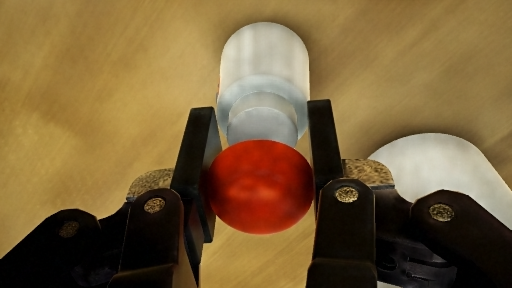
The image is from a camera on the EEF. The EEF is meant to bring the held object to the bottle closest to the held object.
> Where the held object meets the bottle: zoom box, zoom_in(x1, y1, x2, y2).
zoom_in(190, 80, 370, 260)
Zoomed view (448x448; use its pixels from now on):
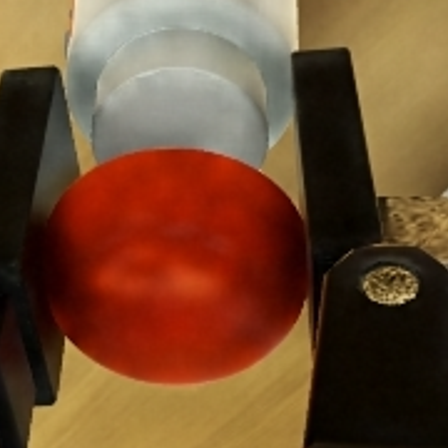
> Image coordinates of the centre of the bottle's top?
(179, 145)
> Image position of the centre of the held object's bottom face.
(176, 249)
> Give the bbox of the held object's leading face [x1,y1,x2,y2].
[44, 145, 308, 339]
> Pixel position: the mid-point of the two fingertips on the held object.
(180, 120)
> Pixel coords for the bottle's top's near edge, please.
(181, 69)
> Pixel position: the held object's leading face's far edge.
(172, 340)
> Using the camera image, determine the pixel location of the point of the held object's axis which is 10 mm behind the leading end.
(173, 313)
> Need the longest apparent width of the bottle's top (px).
176 px
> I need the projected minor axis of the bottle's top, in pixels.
141 px
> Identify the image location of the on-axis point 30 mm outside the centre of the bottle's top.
(172, 320)
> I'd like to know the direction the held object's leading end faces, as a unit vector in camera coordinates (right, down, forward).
[0.04, -0.62, 0.79]
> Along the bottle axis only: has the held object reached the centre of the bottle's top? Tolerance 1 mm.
No
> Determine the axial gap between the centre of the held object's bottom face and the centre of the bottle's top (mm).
16 mm
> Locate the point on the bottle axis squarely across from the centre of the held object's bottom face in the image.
(175, 233)
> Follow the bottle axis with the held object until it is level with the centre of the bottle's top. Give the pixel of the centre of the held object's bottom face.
(179, 161)
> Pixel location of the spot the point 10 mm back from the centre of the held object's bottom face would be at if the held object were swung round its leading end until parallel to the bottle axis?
(173, 312)
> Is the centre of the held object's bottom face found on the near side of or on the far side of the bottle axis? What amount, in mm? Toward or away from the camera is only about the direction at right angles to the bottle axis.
Far side, 2 mm
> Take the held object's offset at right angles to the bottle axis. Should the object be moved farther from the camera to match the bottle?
No
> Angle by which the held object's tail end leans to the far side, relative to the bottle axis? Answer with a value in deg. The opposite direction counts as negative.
+1
